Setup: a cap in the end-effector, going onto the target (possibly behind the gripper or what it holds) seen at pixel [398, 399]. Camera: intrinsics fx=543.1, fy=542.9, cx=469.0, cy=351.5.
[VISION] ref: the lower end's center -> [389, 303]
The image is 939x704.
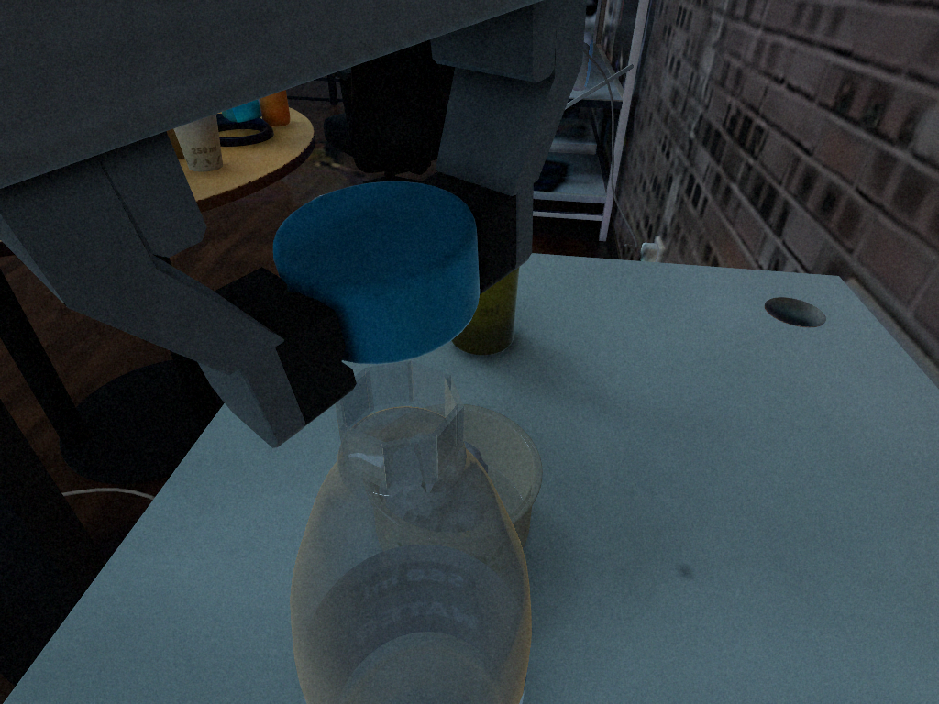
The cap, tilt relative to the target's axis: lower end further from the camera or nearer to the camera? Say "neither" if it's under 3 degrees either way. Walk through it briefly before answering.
If it were straight, the cap would be seen about 59° from end-on
It's seen about 53° from end-on
Its rear end leans 59 - 53 = 6° nearer to the camera, so its lower end points further from the camera
Final answer: further

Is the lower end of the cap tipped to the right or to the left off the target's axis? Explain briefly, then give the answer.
Lower end at [389, 303]
10 mm back along its center line: [379, 253]
If it were straight, that would be at [385, 249]
The difference has a component of 5.8 px to the left
At about 6.37 px/mm, that's 5.8 / 6.37 = 0.9 mm
Its rear end leans asin(0.9 / 10) = 5° that way, so its lower end points to the right
Final answer: right

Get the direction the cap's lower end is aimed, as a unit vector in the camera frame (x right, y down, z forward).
[0.05, 0.72, 0.69]

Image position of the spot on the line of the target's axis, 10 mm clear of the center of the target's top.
[395, 359]

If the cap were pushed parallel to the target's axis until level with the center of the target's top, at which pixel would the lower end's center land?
[397, 401]
